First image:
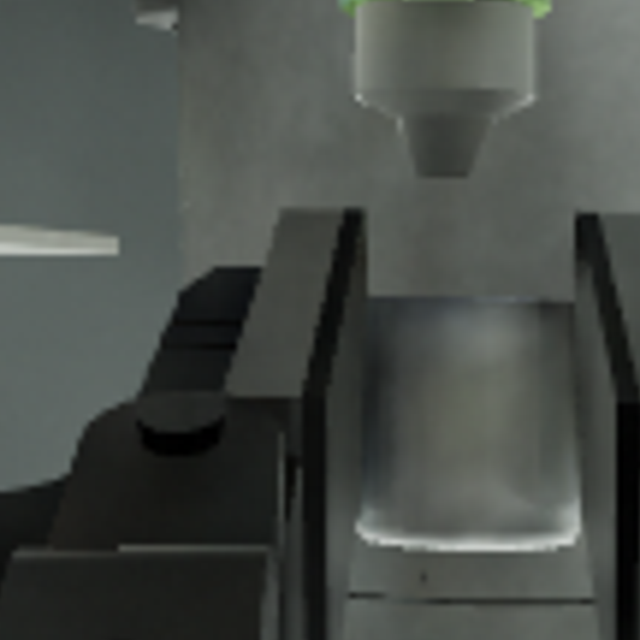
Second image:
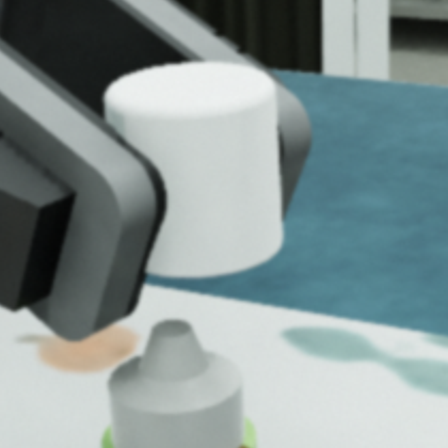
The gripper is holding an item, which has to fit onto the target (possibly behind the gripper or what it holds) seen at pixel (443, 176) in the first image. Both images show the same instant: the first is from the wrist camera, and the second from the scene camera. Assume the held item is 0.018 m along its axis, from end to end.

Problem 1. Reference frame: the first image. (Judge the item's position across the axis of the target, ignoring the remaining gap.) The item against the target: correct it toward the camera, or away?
toward the camera

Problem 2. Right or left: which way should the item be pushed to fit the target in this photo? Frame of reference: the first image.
It should be pushed to the left.

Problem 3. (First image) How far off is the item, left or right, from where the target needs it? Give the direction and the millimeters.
2.1 mm right
